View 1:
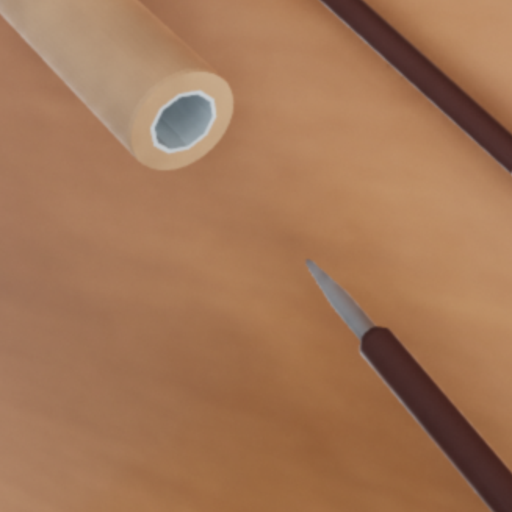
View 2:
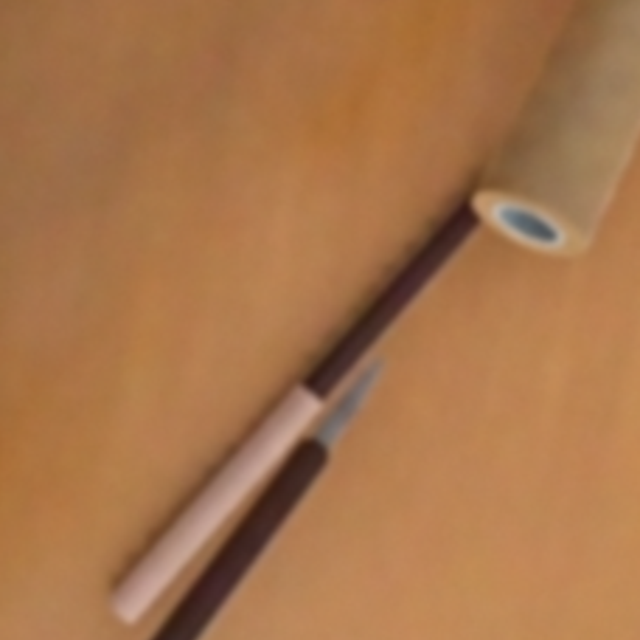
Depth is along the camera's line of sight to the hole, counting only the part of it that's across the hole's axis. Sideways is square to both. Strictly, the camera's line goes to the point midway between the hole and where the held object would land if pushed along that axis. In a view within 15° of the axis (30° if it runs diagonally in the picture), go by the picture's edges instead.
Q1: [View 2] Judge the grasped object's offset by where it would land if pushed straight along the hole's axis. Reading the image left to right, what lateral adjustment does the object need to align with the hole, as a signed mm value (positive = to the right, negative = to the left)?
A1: +7.4 mm

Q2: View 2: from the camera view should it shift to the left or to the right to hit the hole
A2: to the right

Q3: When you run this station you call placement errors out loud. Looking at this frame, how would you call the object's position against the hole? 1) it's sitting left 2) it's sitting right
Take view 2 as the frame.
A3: 1

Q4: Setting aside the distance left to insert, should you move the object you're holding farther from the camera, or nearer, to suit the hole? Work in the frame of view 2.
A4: Nearer

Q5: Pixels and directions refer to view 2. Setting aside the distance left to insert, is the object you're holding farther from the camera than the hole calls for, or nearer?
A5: Farther

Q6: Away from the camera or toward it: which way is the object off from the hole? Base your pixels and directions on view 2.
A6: away

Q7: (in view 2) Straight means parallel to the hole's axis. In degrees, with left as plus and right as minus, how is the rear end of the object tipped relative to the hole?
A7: +10°

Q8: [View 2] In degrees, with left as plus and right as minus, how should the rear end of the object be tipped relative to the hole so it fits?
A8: -10°

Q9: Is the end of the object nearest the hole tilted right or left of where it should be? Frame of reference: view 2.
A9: right
